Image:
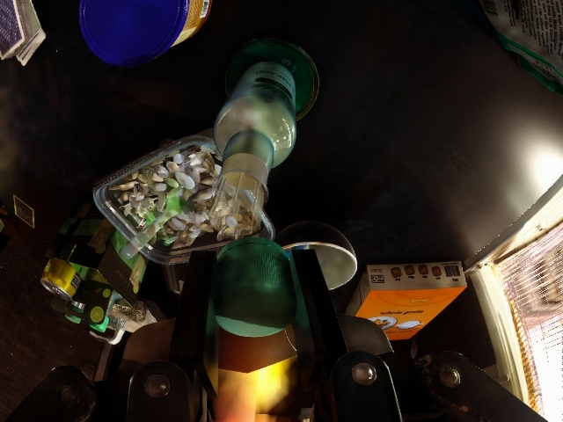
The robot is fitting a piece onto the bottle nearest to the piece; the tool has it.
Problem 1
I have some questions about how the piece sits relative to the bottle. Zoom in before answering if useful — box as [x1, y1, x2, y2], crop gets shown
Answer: [140, 160, 360, 380]
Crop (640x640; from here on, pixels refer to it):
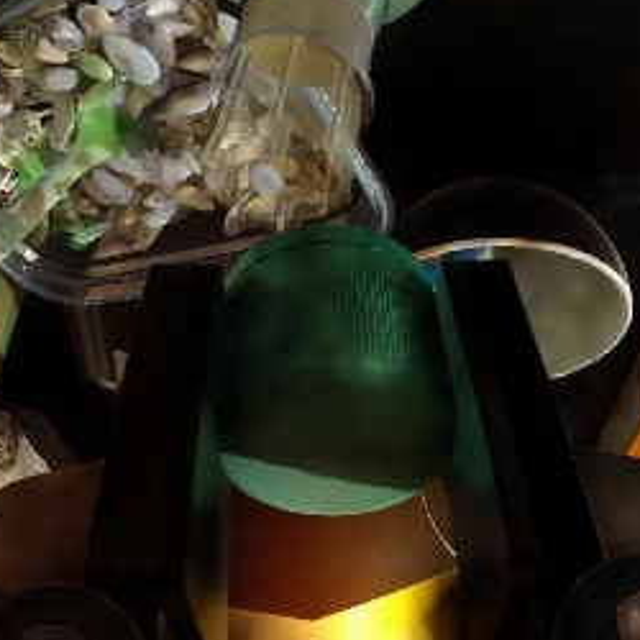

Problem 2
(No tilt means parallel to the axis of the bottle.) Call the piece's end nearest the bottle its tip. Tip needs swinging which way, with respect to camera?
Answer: Toward the camera.

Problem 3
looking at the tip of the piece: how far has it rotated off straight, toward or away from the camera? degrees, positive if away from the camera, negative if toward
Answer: +16°

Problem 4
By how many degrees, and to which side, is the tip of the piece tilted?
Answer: 5° to the left

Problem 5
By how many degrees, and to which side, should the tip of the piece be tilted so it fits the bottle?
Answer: 5° to the right

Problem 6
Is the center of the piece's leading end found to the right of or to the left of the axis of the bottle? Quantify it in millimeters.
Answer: 9.6 mm right

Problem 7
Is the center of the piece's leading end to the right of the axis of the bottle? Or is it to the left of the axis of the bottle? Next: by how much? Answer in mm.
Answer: 9.6 mm right

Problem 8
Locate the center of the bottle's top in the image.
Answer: (272, 174)

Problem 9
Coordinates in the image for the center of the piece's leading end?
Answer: (328, 308)

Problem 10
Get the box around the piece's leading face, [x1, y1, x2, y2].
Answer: [221, 222, 434, 380]

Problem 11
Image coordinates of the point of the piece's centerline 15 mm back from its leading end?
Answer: (332, 406)

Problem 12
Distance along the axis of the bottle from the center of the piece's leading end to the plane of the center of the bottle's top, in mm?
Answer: 19.0 mm

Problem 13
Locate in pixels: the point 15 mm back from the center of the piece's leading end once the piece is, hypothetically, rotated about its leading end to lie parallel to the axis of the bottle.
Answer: (314, 425)

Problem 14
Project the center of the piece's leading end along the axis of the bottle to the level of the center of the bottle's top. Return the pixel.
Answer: (344, 187)
